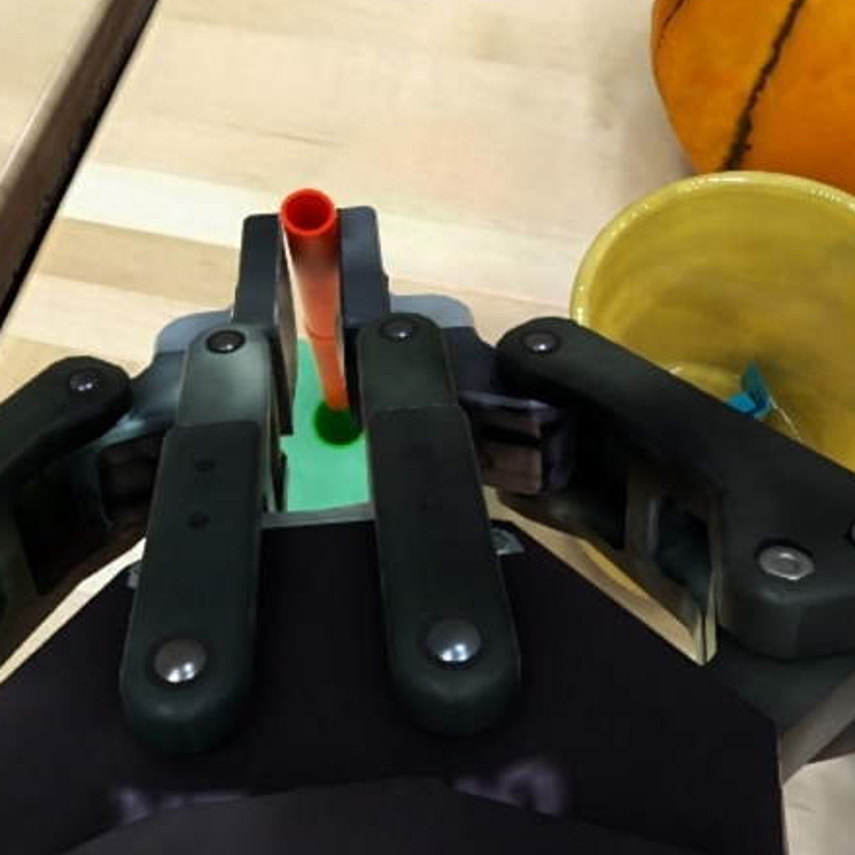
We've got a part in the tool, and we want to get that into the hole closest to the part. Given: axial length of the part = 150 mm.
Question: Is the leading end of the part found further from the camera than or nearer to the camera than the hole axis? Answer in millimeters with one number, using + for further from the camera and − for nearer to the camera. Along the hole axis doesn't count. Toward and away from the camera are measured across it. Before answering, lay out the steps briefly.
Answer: Bottom at [338, 392], hole at [340, 419]
Gap along the axis ≈ 2.4 mm
Pushed straight in, it lands at [339, 396]
Its miss has a component of 23.0 px further from the camera
Scale that way ≈ 3.13 px/mm
Offset = 23.0 / 3.13 = 7.3 mm
Answer: 7.3
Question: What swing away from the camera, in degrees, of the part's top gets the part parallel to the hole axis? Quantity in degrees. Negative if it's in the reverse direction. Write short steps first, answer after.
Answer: Bottom at [338, 392]
50 mm back along its center line: [331, 353]
If it were straight, that would be at [318, 305]
The difference has a component of 46.2 px nearer to the camera
At about 3.49 px/mm, that's 46.2 / 3.49 = 13.2 mm
Its top leans asin(13.2 / 50) = 15° that way, so its bottom points further from the camera
Answer: 15
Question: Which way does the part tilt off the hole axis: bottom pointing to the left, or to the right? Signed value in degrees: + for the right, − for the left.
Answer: -1
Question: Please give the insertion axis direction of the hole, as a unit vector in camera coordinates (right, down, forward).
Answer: [0.12, 0.52, 0.84]
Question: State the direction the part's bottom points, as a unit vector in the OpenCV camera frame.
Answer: [0.05, 0.29, 0.96]
